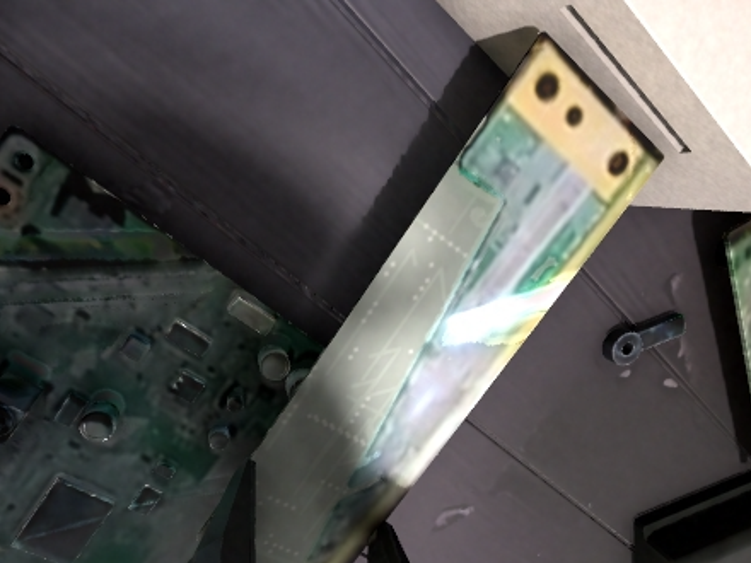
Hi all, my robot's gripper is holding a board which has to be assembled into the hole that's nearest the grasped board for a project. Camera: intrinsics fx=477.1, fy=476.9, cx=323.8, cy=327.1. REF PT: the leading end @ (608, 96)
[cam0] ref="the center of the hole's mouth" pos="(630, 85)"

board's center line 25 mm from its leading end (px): (540, 189)
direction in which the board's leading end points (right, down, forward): [0.55, -0.82, -0.17]
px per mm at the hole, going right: 4.6
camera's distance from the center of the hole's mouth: 13.8 cm
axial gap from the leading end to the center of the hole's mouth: 1.9 mm
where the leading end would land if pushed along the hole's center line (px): (613, 89)
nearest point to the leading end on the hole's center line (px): (624, 92)
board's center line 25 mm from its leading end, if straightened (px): (541, 187)

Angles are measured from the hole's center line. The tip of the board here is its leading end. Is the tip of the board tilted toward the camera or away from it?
toward

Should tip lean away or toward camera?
away

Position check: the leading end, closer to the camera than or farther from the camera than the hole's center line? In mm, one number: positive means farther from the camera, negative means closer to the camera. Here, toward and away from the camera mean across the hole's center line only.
4.1
